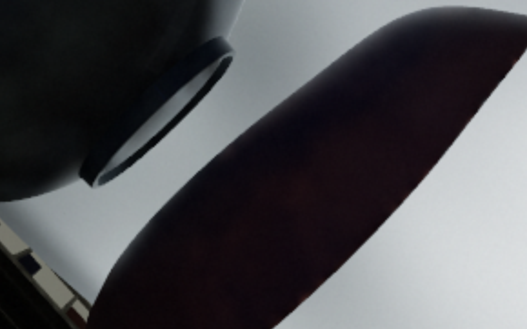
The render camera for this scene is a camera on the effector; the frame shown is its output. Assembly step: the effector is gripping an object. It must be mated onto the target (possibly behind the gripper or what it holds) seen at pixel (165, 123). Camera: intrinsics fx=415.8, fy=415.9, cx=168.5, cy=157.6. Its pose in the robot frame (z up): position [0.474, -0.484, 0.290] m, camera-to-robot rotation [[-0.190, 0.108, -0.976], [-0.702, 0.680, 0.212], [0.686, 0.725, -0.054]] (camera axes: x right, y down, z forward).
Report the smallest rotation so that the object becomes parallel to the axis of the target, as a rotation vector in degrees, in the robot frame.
[-1, -9, 0]
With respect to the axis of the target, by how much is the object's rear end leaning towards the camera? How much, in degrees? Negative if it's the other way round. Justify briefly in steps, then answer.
If it were straight, the object would be seen about 94° from end-on
It's seen about 85° from end-on
Its rear end leans 94 - 85 = 9° closer to the camera, so its leading end points farther from the camera
=> 9
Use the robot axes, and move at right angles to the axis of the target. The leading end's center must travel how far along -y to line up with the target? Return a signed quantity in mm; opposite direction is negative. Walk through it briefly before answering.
Move right ≈ -3.3 mm, along [-0.15, -0.99, 0.00]
Move farther from the camera ≈ -4.4 mm, along [-0.99, 0.15, 0.00]
y: -3.3 × -0.99 + -4.4 × 0.15 = 2.6 mm
=> -2.6
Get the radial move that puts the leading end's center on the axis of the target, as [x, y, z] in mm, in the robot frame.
[4.9, 2.7, 0.0]
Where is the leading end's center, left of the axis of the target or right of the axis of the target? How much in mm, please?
Right, 3.3 mm
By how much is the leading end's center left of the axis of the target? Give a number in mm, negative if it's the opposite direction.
-3.3
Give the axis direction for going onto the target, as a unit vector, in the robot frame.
[0.00, 0.00, -1.00]
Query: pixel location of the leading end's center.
(228, 172)
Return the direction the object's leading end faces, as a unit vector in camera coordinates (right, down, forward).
[-0.66, -0.72, 0.21]
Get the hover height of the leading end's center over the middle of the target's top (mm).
23.4 mm
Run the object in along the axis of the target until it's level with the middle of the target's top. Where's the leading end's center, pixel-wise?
(175, 116)
